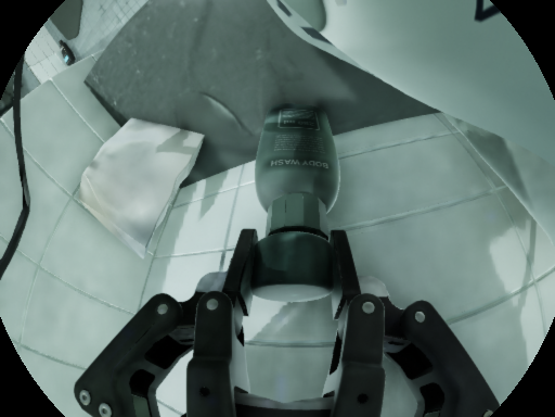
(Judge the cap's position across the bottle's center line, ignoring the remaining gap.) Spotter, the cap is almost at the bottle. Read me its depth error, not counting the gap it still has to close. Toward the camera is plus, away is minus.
+2.4 mm
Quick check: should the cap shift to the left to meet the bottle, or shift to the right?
It should shift to the right.
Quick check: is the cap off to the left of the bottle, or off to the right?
It's off to the left.
